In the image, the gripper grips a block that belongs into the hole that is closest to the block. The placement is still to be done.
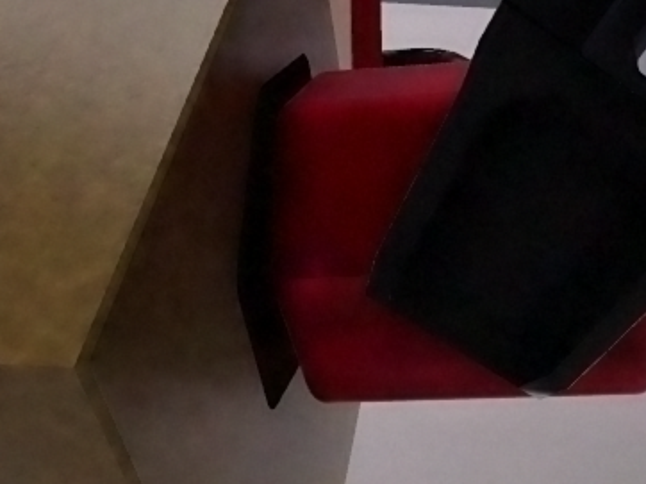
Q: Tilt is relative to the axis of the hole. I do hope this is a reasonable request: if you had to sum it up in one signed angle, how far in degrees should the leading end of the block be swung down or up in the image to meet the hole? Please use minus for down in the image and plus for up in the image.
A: +5.0°

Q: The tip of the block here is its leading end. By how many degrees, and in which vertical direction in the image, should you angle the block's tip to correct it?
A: 5.0° up

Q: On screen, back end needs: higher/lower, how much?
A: Lower, 5.0°

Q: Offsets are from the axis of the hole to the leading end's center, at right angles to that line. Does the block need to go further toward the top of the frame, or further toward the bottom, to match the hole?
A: Further toward the top
